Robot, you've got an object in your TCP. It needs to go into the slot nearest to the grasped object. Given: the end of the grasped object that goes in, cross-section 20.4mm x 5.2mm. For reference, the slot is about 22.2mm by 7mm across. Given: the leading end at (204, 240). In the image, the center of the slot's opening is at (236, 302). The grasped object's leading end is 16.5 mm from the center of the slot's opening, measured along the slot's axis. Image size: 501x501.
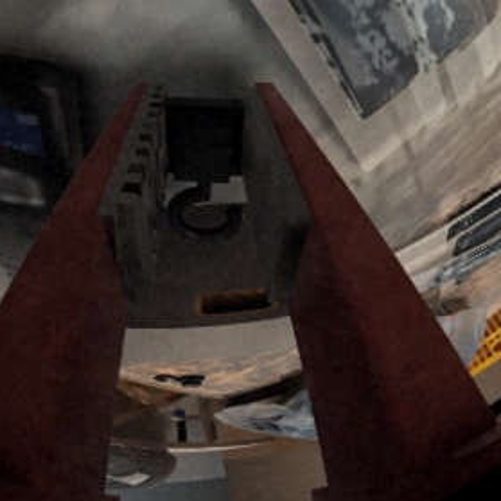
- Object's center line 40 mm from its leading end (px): (203, 117)
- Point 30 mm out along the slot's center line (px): (244, 244)
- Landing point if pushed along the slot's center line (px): (204, 270)
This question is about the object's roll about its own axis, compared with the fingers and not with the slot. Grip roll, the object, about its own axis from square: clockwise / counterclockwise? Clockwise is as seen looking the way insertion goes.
Clockwise
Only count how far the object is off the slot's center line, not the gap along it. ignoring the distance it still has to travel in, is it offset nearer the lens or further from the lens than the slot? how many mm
further from the lens, 11.1 mm
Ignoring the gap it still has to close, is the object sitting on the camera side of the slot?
No
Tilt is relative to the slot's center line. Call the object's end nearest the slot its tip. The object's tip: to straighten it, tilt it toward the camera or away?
Away, by 2°.
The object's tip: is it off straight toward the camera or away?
Toward, by 2°.
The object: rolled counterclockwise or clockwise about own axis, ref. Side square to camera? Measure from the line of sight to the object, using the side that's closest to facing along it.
Clockwise
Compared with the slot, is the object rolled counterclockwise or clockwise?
Clockwise
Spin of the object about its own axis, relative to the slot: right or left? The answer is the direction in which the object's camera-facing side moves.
Left
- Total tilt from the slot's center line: 2°
